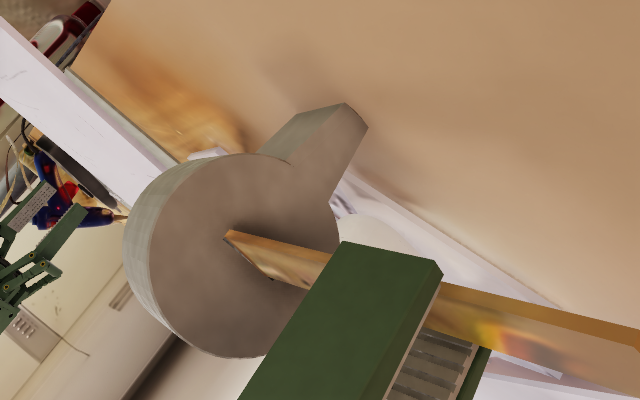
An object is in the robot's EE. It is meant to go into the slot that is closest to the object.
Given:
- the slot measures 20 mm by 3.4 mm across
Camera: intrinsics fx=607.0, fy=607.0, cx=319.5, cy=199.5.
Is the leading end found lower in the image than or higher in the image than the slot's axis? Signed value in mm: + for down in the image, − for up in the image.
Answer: -0.5
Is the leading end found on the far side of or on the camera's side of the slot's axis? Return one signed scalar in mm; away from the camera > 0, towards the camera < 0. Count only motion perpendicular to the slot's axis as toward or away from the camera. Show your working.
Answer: Leading end at (246, 252), slot at (251, 256)
Gap along the axis ≈ 4.5 mm
Pushed straight in, it lands at (240, 251)
Its miss has a component of 12.4 px towards the camera
Scale that way ≈ 3.24 px/mm
Offset = 12.4 / 3.24 = 3.8 mm
So: -3.8
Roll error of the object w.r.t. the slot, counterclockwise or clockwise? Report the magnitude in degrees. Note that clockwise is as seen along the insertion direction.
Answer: 1 degree clockwise
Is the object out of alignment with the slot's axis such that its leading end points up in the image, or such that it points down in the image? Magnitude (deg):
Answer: 1 degree up
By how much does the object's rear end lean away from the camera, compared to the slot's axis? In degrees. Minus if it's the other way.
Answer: 19
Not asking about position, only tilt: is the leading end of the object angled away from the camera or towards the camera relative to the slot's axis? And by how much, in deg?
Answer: 19 degrees towards
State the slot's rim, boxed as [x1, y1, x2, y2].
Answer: [222, 230, 279, 281]
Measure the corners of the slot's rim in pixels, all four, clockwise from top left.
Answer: (230, 230), (279, 272), (272, 281), (222, 239)
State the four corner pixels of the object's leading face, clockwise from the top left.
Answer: (229, 229), (266, 267), (262, 274), (224, 236)
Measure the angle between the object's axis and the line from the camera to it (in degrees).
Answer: 41
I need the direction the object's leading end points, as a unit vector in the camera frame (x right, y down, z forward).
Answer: [-0.72, -0.12, 0.69]
